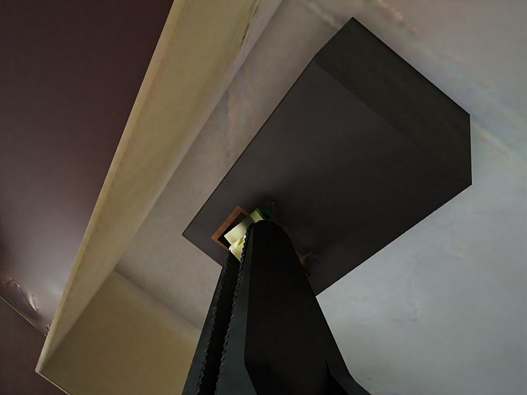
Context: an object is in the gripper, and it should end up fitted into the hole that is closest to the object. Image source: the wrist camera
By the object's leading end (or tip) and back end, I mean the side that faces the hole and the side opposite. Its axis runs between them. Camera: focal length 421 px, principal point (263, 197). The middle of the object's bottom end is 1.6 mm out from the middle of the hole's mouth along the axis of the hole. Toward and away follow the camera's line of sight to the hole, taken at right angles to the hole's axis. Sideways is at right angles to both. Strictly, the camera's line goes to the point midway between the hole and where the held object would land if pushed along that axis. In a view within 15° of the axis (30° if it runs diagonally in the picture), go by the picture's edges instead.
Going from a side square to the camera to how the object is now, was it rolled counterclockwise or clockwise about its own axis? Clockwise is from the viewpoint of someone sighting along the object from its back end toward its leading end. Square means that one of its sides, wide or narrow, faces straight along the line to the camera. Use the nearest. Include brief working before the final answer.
Across its leading end, its midline runs from (261, 211) to (304, 264)
Square to the camera, that would run from (258, 213) to (307, 262)
So it's rolled about 8° clockwise
So: clockwise
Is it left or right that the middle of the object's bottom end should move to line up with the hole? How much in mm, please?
left, 2.9 mm
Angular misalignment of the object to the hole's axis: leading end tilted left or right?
right
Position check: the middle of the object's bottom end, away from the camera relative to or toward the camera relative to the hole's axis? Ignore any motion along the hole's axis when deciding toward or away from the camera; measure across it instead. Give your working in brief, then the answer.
Leading end at (282, 237), hole at (259, 250)
Gap along the axis ≈ 1.6 mm
Pushed straight in, it lands at (285, 233)
Its miss has a component of 27.6 px toward the camera
Scale that way ≈ 3.27 px/mm
Offset = 27.6 / 3.27 = 8.4 mm
So: toward
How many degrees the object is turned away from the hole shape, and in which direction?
7° clockwise
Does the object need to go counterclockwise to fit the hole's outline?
Yes
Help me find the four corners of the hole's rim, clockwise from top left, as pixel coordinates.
(241, 211), (305, 262), (276, 286), (217, 239)
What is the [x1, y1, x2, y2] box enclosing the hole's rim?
[217, 211, 305, 286]
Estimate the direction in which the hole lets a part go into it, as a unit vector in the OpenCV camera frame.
[0.36, -0.53, 0.76]
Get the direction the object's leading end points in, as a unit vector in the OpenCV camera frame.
[0.51, -0.39, 0.77]
